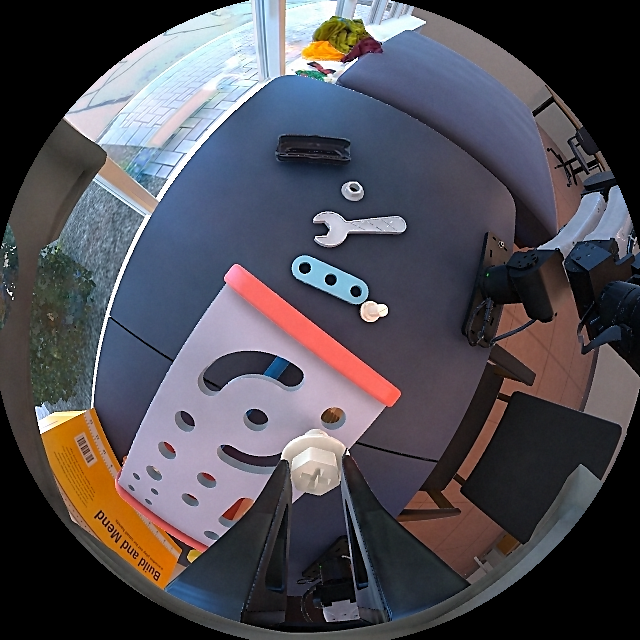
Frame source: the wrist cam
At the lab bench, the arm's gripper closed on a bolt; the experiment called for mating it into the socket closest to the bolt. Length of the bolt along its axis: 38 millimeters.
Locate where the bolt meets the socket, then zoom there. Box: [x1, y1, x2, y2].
[260, 390, 370, 500]
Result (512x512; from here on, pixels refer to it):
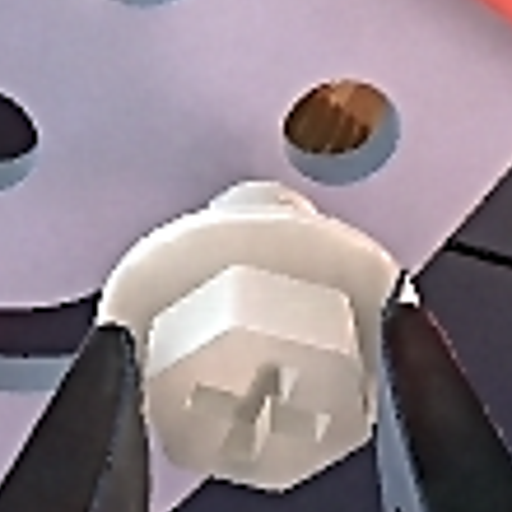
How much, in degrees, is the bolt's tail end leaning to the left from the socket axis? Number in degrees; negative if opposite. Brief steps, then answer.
Leading end at (258, 221)
30 mm back along its center line: (254, 365)
If it were straight, that would be at (282, 363)
The difference has a component of 26.7 px to the left
At about 10.17 px/mm, that's 26.7 / 10.17 = 2.6 mm
Its tail end leans asin(2.6 / 30) = 5° that way, so its leading end points to the right
Final answer: 5
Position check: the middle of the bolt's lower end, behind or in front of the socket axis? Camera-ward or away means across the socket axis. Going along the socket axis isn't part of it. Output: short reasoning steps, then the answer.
Leading end at (258, 221), socket at (341, 134)
Gap along the axis ≈ 9.1 mm
Pushed straight in, it lands at (252, 187)
Its miss has a component of 31.1 px away from the viewer
Scale that way ≈ 6.58 px/mm
Offset = 31.1 / 6.58 = 4.7 mm
Final answer: behind
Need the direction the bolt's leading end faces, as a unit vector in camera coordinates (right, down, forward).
[-0.01, -0.01, 1.00]
